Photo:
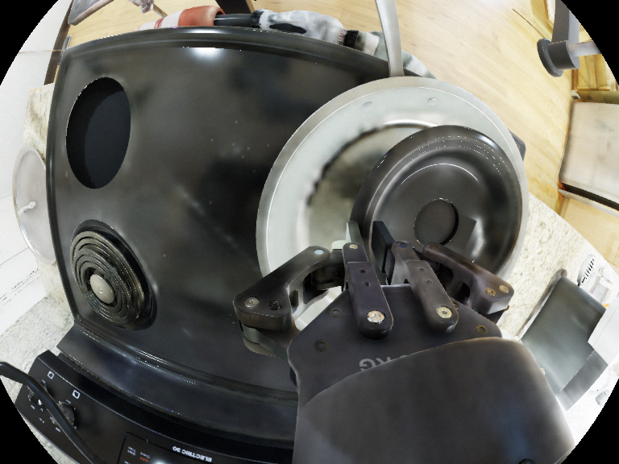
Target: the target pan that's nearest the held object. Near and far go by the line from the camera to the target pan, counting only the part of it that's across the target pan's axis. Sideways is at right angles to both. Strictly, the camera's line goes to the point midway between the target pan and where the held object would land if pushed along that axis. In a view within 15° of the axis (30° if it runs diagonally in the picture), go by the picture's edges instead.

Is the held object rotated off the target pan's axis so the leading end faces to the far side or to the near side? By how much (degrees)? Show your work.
Leading end at [435, 223]
30 mm back along its center line: [451, 234]
If it were straight, that would be at [451, 234]
The difference has a component of 0.5 px to the far side
At about 0.87 px/mm, that's 0.5 / 0.87 = 0.6 mm
Its rear end leans asin(0.6 / 30) = 1° that way, so its leading end points to the near side
Answer: Near side, 1 degree
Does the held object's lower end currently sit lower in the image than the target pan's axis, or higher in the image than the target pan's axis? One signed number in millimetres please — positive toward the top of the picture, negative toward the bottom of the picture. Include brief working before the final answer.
Leading end at [435, 223], target pan at [424, 240]
Gap along the axis ≈ 1.7 mm
Pushed straight in, it lands at [434, 222]
Its miss has a component of 20.3 px toward the top of the picture
Scale that way ≈ 1.01 px/mm
Offset = 20.3 / 1.01 = 20.1 mm
Answer: +20.1
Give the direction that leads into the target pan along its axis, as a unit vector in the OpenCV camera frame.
[-0.01, -0.35, 0.94]
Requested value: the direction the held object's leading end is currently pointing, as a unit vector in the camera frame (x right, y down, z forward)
[-0.02, -0.37, 0.93]
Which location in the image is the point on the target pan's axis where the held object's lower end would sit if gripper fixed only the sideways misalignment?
[425, 241]
